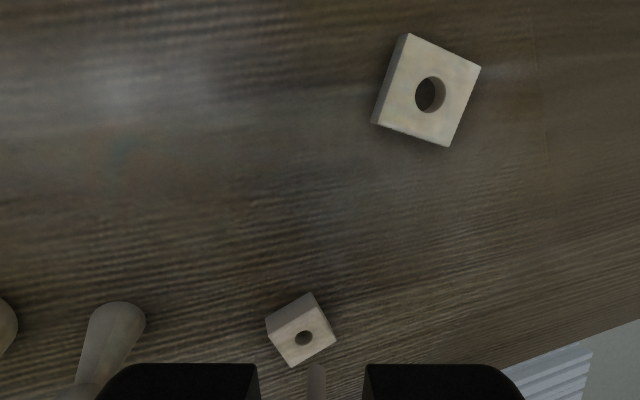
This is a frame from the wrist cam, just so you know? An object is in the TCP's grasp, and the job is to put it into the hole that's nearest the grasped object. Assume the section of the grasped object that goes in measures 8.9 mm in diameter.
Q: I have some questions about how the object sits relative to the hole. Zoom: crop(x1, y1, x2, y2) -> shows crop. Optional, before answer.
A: crop(250, 280, 370, 400)
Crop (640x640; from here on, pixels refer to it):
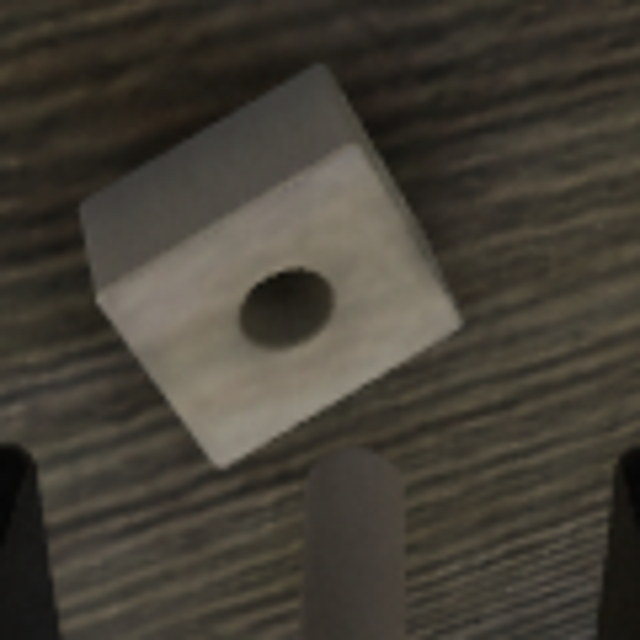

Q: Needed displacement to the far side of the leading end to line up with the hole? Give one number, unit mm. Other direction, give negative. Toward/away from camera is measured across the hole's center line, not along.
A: 0.1

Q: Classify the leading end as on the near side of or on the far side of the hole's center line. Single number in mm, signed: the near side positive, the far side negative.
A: 0.1

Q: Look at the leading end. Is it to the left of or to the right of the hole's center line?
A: right

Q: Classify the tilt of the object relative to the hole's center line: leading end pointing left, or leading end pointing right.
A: right

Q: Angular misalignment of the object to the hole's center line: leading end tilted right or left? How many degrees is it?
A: right, 16.2 deg
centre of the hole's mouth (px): (287, 312)
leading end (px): (354, 480)
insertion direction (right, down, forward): [-0.28, -0.31, 0.91]
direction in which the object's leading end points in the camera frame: [0.01, -0.33, 0.94]

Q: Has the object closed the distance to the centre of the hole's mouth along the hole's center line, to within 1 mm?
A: no
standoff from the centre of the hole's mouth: 22.7 mm
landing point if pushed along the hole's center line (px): (295, 308)
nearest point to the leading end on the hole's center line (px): (345, 485)
